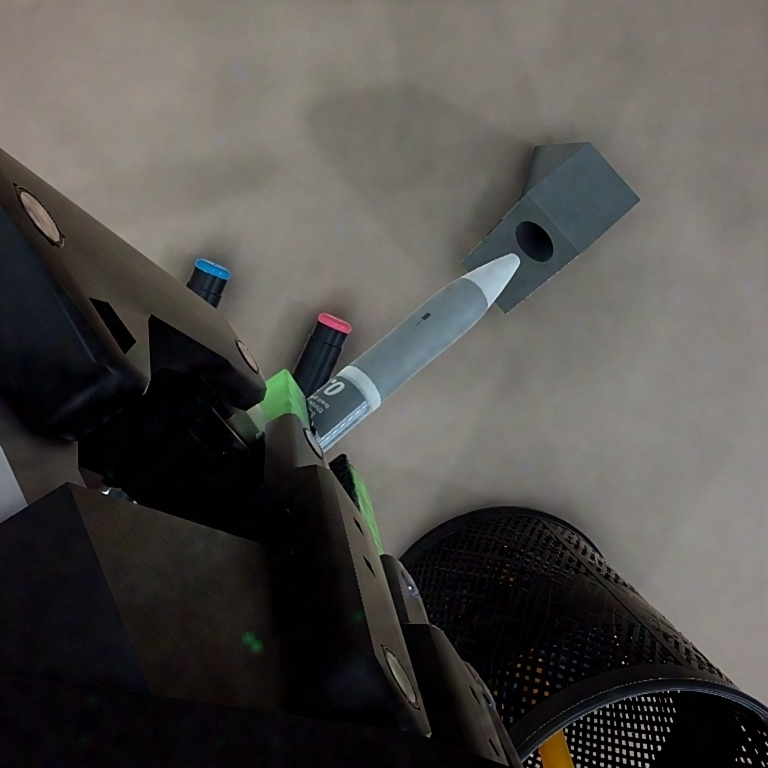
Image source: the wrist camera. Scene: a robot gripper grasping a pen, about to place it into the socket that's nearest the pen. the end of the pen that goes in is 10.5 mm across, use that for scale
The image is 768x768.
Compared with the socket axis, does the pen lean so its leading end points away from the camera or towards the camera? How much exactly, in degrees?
0 degrees
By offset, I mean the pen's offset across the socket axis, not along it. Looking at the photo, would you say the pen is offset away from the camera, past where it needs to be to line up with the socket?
No
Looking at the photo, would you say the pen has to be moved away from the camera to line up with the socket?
Yes
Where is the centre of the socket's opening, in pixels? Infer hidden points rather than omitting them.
[534, 241]
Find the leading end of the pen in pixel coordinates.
[514, 259]
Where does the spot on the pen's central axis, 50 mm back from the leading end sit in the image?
[364, 385]
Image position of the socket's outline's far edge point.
[523, 251]
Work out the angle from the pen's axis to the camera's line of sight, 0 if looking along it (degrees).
54 degrees
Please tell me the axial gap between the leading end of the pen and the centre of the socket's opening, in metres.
0.0099 m
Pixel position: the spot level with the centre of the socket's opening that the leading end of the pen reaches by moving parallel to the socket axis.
[540, 236]
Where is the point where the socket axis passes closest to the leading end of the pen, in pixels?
[508, 263]
